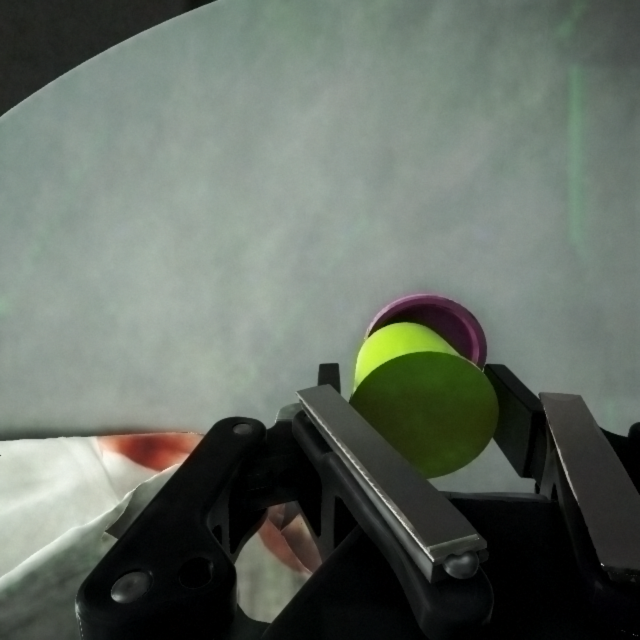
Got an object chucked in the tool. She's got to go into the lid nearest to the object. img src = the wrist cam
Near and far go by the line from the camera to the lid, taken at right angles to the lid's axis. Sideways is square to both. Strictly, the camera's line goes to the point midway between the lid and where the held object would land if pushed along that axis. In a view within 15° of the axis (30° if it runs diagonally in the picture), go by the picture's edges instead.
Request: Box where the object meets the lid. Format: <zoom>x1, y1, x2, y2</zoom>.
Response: <zoom>260, 250, 490, 480</zoom>
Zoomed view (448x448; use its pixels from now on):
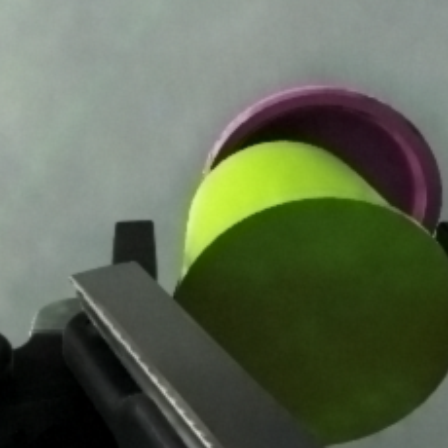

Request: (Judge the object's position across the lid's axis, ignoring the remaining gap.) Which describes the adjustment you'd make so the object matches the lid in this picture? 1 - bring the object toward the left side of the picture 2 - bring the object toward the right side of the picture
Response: 2

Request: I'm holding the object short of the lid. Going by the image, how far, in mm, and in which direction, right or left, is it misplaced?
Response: 9.8 mm, left

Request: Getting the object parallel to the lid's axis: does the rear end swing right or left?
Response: left

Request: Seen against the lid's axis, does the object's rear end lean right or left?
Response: right

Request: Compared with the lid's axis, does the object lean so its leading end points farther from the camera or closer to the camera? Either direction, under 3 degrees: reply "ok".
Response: closer

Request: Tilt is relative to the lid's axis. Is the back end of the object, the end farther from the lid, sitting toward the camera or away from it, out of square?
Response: Away from it
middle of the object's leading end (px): (277, 219)
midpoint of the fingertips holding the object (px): (286, 263)
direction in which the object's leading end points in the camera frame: [0.00, -0.28, 0.96]
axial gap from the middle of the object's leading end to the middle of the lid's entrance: 3.3 mm
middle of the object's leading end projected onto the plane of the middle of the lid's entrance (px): (276, 215)
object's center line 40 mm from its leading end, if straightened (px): (300, 284)
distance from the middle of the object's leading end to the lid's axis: 9.9 mm
